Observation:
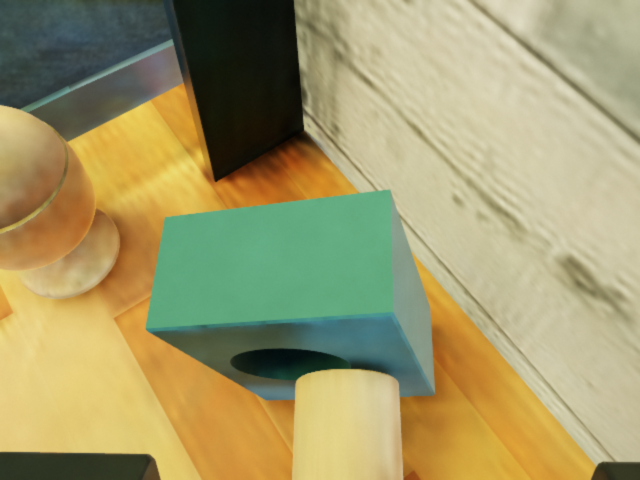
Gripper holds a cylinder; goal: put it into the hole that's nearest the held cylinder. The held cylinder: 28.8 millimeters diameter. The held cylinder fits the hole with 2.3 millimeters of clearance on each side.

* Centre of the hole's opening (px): x=290, y=365
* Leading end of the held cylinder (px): x=347, y=382
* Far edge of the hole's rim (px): x=292, y=380
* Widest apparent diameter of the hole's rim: 121 px
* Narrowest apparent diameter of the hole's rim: 31 px
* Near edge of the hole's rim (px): x=288, y=348
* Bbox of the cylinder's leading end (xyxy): [295, 368, 398, 394]
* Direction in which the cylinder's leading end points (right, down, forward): [0.02, -0.88, 0.47]
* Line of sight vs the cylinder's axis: 76 degrees
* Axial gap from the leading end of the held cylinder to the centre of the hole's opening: 3 mm
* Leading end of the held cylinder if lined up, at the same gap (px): x=290, y=376
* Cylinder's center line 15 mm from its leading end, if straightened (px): x=346, y=437
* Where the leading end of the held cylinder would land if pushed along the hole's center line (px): x=347, y=371
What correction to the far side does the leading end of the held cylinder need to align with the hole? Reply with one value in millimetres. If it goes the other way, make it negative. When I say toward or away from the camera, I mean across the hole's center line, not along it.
-4
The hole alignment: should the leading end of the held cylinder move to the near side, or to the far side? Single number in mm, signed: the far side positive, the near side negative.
-4
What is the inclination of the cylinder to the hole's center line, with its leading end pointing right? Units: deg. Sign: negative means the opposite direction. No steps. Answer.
-1
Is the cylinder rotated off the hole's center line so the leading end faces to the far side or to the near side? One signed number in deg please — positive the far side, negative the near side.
1
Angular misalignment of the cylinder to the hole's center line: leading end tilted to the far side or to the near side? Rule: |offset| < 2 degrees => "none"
none
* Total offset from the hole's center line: 16 mm
